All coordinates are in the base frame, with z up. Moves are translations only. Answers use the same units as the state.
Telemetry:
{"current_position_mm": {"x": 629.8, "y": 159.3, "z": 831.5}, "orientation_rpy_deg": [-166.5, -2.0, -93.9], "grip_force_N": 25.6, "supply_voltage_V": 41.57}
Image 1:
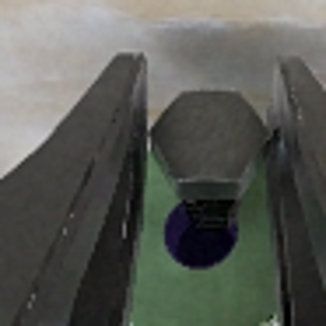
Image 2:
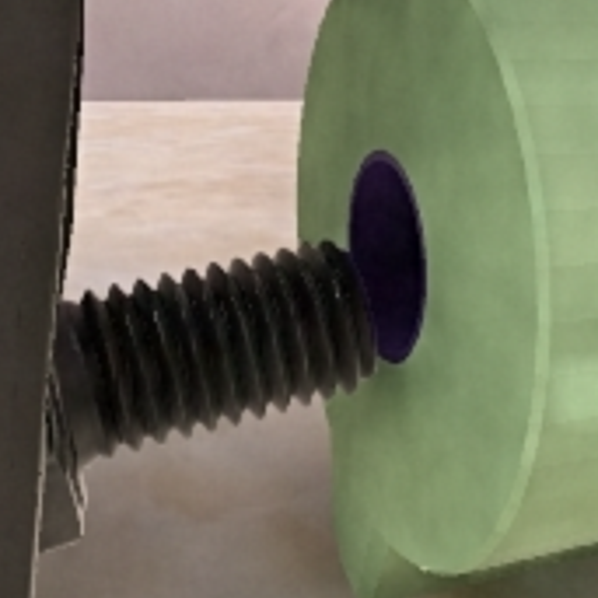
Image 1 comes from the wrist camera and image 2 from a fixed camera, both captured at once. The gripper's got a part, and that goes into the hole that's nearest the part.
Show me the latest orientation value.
[-166.5, -2.0, -93.9]

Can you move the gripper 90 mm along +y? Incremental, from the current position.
{"x": 0.0, "y": 90.0, "z": 0.0}
